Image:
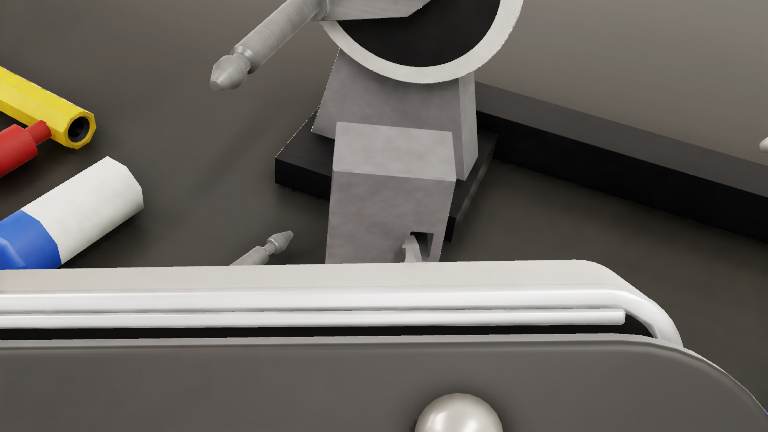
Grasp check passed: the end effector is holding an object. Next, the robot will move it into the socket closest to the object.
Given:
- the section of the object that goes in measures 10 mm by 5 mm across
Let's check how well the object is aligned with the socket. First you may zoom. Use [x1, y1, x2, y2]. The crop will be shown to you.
[350, 200, 450, 300]
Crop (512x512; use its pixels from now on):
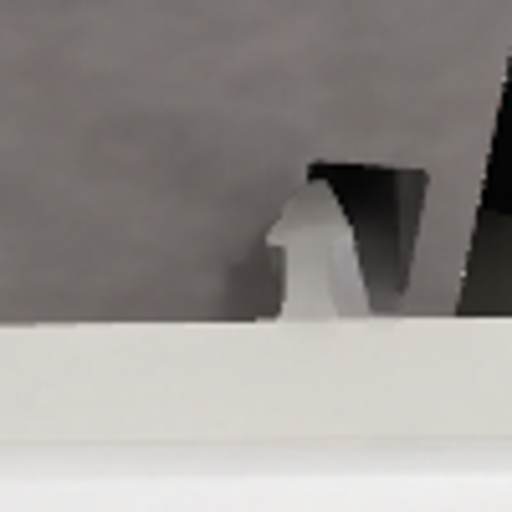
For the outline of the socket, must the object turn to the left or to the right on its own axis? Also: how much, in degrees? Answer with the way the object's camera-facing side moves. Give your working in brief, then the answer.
Across its leading end, its midline runs from [300, 222] to [342, 217]
Matched to the socket, that would run from [300, 218] to [342, 222]
So it's rolled about 17° to the left
So: right, 17°
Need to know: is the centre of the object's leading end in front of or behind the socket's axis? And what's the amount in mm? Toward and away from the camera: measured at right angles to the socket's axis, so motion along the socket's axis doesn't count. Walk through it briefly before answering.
Leading end at [321, 220], socket at [356, 238]
Gap along the axis ≈ 0.6 mm
Pushed straight in, it lands at [321, 213]
Its miss has a component of 26.3 px toward the viewer
Scale that way ≈ 11.86 px/mm
Offset = 26.3 / 11.86 = 2.2 mm
So: in front, 2.2 mm
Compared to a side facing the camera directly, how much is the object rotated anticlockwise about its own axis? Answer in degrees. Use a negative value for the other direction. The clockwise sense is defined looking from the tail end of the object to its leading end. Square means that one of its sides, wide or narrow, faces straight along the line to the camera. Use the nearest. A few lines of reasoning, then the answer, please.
Across its leading end, its midline runs from [300, 222] to [342, 217]
Square to the camera, that would run from [300, 220] to [343, 220]
So it's rolled about 10° anticlockwise
So: 10
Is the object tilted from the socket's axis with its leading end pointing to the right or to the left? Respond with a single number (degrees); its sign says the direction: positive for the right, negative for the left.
1
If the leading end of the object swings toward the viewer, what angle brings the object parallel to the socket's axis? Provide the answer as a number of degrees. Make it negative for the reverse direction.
1
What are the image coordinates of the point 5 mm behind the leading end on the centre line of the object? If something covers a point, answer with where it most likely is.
[322, 276]
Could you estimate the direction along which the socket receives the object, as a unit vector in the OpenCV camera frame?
[0.01, -0.66, 0.75]
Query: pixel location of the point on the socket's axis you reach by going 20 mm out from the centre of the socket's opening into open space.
[365, 478]
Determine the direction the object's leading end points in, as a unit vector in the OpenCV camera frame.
[0.02, -0.65, 0.76]
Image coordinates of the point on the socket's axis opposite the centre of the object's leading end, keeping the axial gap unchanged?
[357, 245]
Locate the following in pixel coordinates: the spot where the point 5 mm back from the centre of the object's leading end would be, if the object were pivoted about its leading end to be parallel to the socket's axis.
[323, 277]
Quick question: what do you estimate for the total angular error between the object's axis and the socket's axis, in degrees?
1°
